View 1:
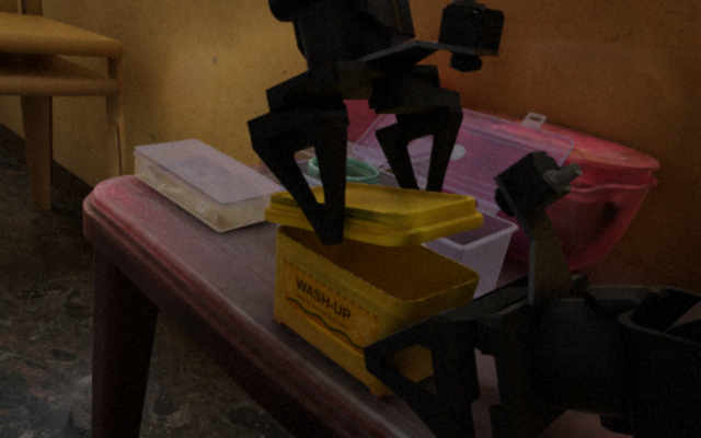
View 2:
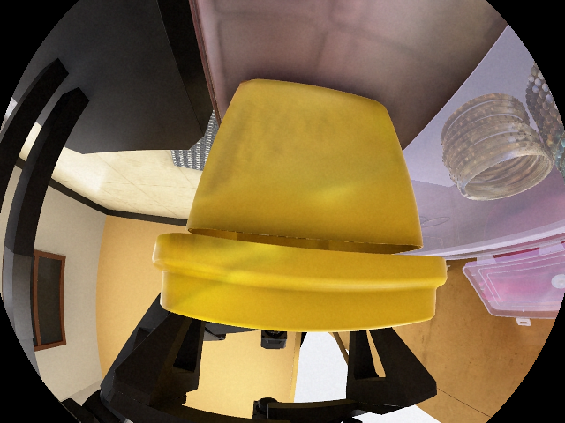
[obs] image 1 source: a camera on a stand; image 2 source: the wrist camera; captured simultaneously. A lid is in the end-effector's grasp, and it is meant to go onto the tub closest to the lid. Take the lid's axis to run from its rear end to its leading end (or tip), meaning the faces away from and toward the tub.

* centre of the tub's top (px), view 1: (375, 251)
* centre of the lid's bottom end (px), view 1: (368, 221)
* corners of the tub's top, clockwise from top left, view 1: (267, 226), (353, 212), (489, 276), (406, 306)
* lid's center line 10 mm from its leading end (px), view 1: (368, 207)
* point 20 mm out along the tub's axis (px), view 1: (380, 223)
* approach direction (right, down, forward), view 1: [-0.15, 0.93, 0.33]
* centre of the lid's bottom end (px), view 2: (287, 289)
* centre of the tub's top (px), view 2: (291, 255)
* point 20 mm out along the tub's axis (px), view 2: (289, 290)
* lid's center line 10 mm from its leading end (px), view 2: (286, 308)
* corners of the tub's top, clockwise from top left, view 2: (169, 221), (438, 243), (327, 263), (233, 255)
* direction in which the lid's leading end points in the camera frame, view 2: [0.08, -0.86, 0.50]
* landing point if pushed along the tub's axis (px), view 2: (289, 254)
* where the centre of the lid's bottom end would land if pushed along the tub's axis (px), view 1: (364, 247)

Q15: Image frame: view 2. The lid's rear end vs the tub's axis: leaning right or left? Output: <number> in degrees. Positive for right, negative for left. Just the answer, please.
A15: 0

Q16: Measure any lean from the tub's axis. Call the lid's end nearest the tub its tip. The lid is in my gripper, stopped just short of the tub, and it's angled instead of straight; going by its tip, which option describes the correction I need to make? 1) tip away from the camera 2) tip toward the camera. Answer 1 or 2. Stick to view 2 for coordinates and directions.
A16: 2

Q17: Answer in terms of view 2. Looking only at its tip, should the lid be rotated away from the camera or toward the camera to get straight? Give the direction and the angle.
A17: Toward the camera, 13°

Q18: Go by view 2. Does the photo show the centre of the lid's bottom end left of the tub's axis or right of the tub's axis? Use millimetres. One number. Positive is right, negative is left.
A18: -1.1

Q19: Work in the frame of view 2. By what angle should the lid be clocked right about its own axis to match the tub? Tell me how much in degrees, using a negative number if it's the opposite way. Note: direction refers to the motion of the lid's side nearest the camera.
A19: -1

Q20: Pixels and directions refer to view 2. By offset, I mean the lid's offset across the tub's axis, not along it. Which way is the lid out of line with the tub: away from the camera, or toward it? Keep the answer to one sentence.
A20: It is out of line toward the camera.
